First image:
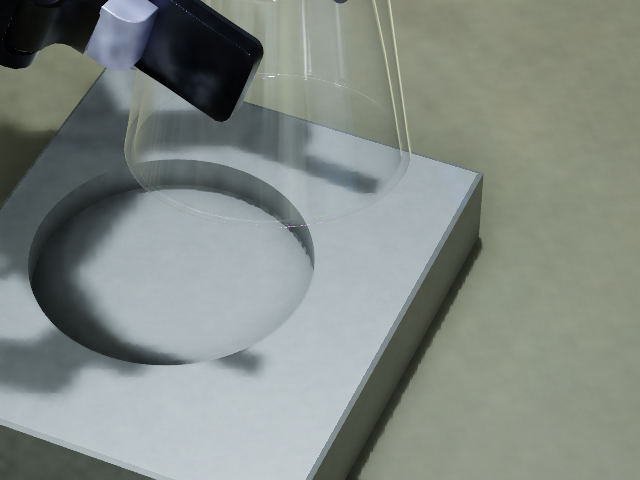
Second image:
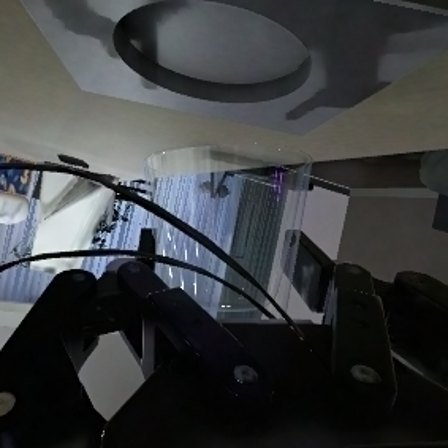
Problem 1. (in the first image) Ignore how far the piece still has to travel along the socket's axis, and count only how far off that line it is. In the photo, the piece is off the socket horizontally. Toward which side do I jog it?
The left side

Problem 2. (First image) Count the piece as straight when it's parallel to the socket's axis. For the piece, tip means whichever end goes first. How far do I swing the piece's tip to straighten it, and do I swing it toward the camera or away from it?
11.0°, away from the camera

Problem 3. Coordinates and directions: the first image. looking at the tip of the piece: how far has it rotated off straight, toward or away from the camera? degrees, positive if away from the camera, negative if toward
-11.0°

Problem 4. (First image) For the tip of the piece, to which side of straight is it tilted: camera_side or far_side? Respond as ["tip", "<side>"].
["tip", "camera_side"]

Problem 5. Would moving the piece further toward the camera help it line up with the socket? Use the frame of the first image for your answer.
Yes

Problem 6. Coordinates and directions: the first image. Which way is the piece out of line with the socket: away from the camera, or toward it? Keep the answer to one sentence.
It is out of line away from the camera.

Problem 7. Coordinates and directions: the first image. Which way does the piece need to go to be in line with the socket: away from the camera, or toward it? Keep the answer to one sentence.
It needs to go toward the camera.

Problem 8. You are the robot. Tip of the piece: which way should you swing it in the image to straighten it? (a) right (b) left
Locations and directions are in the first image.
a

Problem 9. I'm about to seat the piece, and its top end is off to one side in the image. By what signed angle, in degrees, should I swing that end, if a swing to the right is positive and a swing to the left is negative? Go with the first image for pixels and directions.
-1.5°
